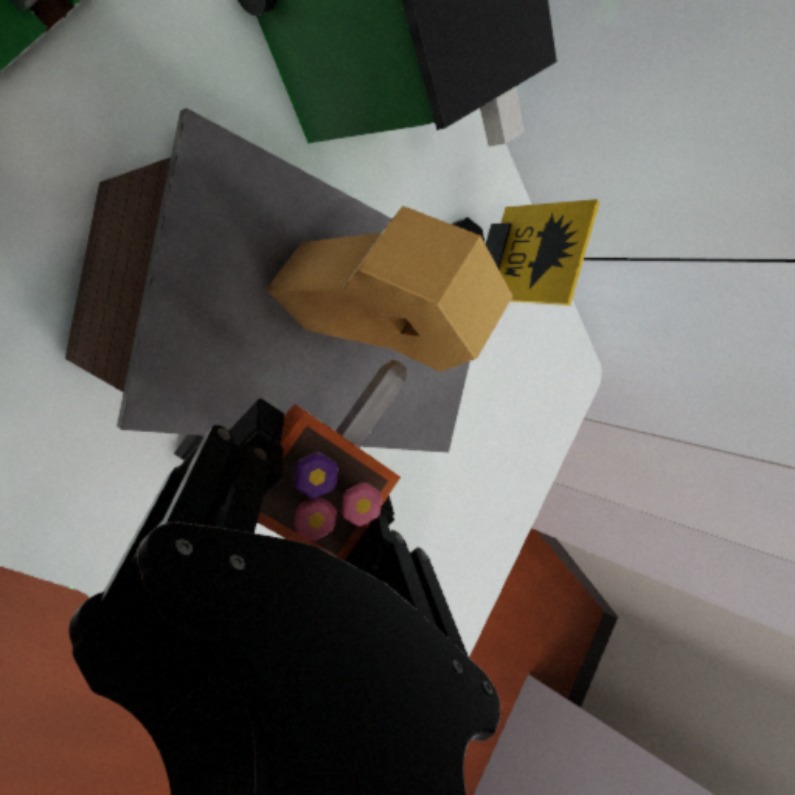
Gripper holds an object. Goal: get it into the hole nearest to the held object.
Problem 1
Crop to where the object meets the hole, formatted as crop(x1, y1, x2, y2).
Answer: crop(340, 290, 500, 450)
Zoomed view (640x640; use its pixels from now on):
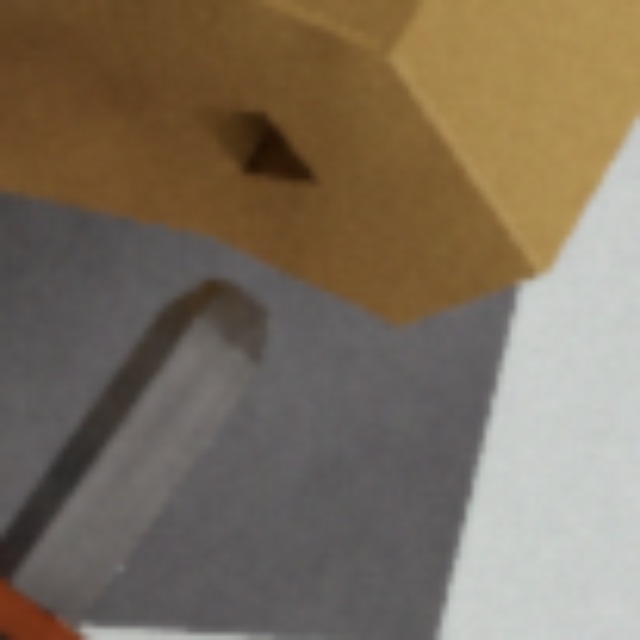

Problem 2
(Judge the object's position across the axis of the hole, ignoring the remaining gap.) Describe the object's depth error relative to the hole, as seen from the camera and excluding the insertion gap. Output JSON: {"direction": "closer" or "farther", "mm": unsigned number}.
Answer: {"direction": "farther", "mm": 2}

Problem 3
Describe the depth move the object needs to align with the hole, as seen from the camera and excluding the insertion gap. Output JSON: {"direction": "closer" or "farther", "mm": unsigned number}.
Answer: {"direction": "closer", "mm": 2}

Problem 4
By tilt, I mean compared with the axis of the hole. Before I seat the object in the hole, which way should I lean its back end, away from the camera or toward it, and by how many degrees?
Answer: Toward the camera, by 10 degrees.

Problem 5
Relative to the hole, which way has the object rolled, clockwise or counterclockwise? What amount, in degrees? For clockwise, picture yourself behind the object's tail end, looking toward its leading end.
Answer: Unclear from this view: somewhere between 3 deg clockwise and 29 deg counterclockwise. A closer look or another angle would help.

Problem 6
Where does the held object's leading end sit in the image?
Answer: [241, 294]

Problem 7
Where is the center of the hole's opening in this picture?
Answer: [254, 144]

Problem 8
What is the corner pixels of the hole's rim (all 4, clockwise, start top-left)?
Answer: [187, 104], [265, 113], [321, 184], [244, 173]

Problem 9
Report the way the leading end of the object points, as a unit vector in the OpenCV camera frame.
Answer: [0.57, -0.82, 0.12]

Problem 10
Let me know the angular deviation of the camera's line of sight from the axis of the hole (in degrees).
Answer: 67 deg

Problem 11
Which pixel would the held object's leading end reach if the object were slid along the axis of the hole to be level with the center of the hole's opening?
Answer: [306, 189]
